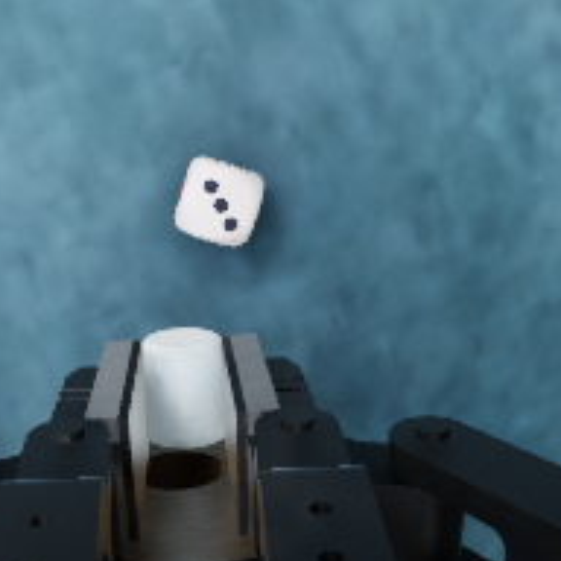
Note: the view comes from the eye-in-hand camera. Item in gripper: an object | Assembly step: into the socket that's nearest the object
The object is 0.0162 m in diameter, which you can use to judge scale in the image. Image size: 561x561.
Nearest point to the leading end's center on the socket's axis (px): (176, 427)

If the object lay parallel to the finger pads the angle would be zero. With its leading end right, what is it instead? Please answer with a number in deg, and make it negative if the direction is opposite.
0
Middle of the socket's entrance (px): (178, 469)
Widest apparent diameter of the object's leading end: 85 px
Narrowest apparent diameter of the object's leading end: 33 px

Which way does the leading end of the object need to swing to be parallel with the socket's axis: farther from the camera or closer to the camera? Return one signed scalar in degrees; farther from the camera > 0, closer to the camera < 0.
-1

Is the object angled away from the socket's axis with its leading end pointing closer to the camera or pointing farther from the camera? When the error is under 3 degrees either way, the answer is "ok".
ok
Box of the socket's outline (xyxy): [132, 451, 224, 489]
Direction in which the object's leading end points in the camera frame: [0.04, 0.98, 0.21]
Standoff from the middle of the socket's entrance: 9.0 mm
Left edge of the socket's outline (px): (132, 471)

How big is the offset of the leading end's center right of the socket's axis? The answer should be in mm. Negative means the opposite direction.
1.9

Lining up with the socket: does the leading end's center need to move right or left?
Left
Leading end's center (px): (186, 431)
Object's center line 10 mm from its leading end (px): (184, 382)
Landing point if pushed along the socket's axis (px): (188, 473)
